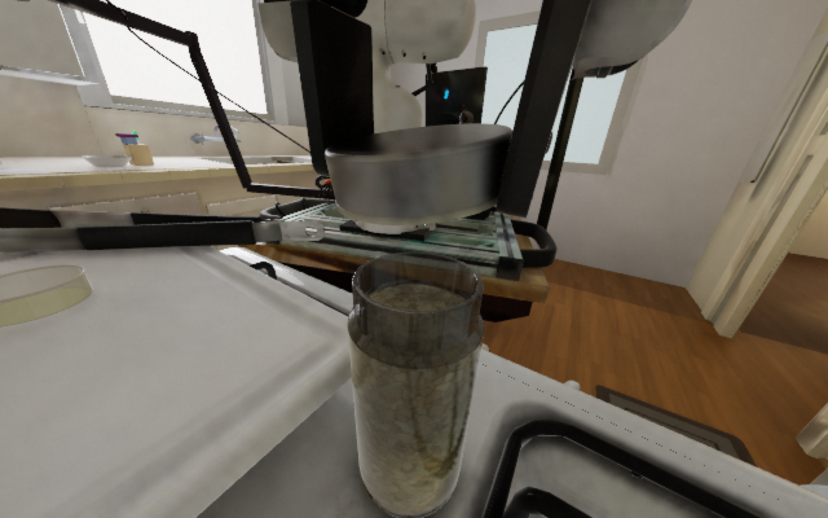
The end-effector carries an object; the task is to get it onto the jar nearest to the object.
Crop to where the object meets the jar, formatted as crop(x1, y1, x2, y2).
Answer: crop(300, 140, 550, 390)
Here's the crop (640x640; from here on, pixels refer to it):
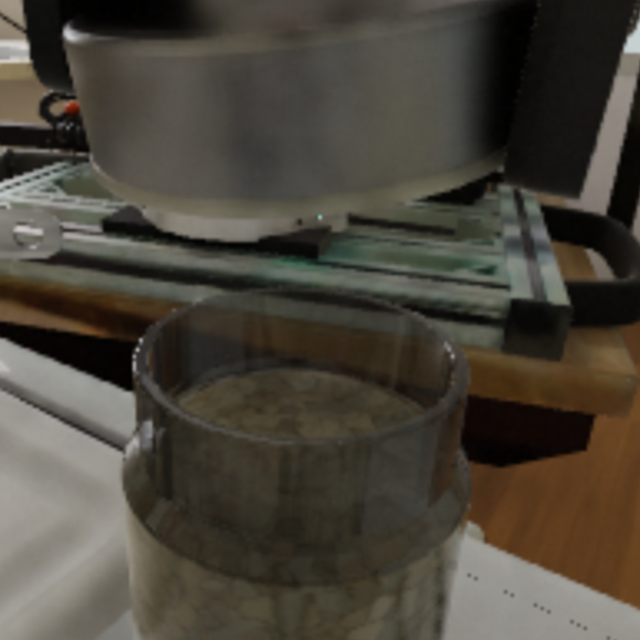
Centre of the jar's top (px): (301, 349)
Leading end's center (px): (310, 131)
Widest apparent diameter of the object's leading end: 448 px
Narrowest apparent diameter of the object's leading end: 140 px
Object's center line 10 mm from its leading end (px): (301, 31)
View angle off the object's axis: 73°
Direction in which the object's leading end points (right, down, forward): [0.10, 0.85, 0.52]
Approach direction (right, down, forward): [-0.03, 0.91, 0.41]
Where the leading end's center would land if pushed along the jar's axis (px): (301, 339)
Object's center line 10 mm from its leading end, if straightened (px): (315, 29)
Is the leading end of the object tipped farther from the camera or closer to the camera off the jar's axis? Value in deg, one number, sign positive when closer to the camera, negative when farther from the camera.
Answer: -7
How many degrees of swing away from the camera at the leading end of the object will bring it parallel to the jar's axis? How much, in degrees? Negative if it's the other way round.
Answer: -7
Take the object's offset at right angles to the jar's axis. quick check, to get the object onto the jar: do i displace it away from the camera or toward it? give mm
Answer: toward the camera, 2.4 mm
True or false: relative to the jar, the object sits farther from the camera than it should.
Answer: True
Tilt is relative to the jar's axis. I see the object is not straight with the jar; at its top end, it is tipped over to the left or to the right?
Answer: It is tipped to the left.
